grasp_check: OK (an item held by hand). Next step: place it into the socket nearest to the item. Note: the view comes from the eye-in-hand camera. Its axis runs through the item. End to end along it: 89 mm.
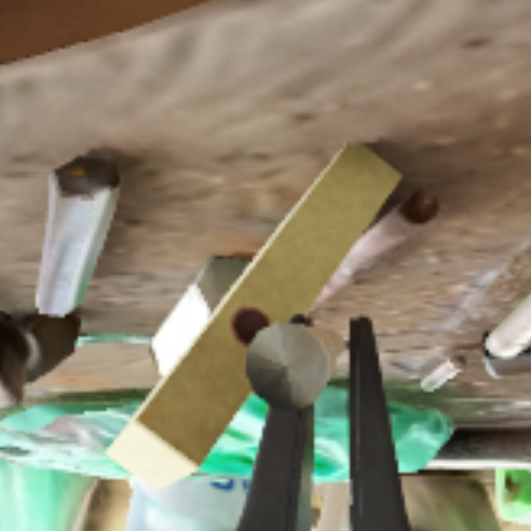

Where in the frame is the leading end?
(329, 344)

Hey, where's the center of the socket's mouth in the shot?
(251, 326)

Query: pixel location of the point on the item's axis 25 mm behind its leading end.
(323, 347)

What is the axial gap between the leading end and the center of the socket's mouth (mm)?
4.2 mm

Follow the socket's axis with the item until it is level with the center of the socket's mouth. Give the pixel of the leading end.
(320, 350)

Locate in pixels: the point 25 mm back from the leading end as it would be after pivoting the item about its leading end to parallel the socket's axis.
(389, 303)

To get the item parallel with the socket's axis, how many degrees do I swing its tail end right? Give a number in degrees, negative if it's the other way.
22

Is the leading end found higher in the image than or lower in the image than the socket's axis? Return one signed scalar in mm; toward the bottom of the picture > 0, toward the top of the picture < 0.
3.1

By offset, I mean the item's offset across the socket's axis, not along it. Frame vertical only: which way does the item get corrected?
Toward the top

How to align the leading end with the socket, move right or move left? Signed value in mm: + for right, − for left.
-12.9

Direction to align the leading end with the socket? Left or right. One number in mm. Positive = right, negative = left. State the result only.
-12.9

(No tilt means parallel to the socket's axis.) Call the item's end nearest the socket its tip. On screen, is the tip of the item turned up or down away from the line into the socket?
up

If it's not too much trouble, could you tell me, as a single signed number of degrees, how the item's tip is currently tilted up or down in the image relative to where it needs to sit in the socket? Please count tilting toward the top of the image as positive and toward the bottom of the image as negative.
+16°

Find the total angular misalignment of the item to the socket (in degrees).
28°
